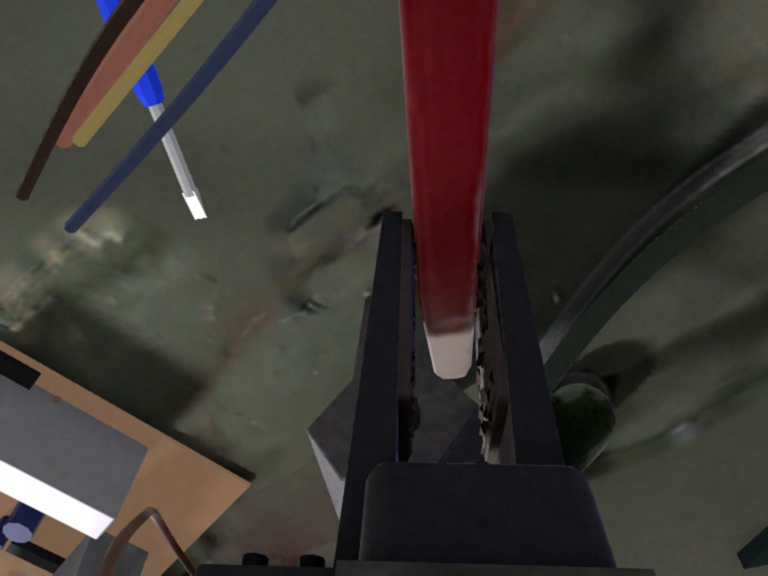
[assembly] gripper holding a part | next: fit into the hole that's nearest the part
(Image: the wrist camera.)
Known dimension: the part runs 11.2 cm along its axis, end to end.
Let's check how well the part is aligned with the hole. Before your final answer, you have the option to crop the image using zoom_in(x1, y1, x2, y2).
zoom_in(310, 170, 630, 490)
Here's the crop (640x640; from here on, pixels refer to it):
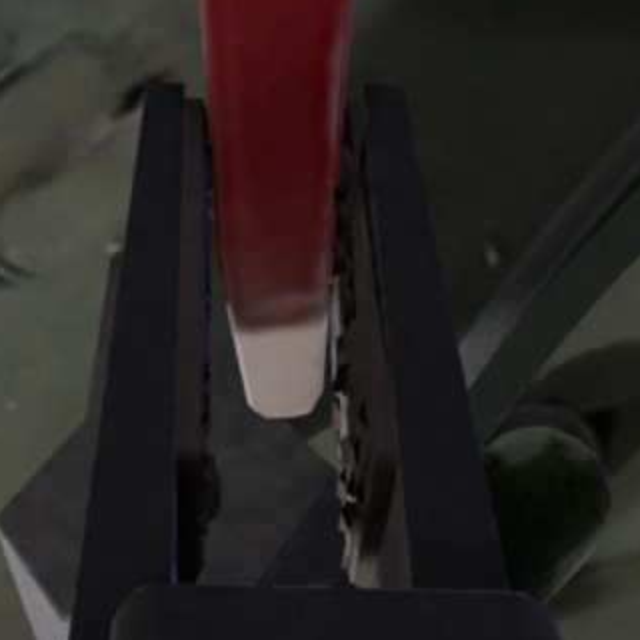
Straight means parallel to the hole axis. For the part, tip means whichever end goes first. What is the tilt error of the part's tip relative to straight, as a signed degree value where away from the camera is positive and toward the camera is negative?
+3°
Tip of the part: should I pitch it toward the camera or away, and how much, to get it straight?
Toward, 3°
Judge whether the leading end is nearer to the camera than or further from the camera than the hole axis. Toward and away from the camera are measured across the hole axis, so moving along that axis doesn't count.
Nearer
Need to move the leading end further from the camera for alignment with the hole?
Yes
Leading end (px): (281, 392)
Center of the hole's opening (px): (162, 493)
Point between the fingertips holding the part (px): (268, 173)
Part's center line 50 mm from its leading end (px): (273, 12)
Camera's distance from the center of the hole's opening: 19.2 cm
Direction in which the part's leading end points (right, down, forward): [0.07, 0.84, 0.53]
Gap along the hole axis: 17 mm
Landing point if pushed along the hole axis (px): (304, 498)
